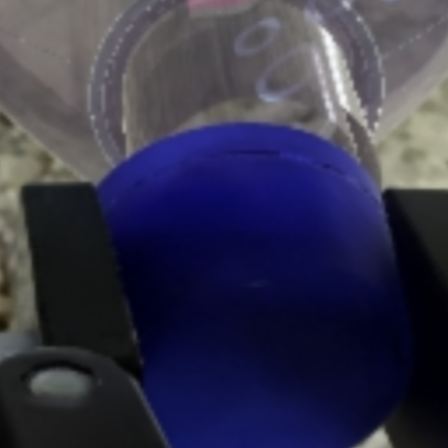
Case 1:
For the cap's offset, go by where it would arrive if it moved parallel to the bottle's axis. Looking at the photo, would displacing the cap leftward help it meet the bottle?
No

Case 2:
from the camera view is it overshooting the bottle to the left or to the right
to the left

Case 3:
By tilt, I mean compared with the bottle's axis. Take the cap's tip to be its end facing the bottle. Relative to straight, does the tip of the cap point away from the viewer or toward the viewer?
toward

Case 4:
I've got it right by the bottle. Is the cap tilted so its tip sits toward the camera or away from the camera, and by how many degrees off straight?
Tip toward the camera, 15°
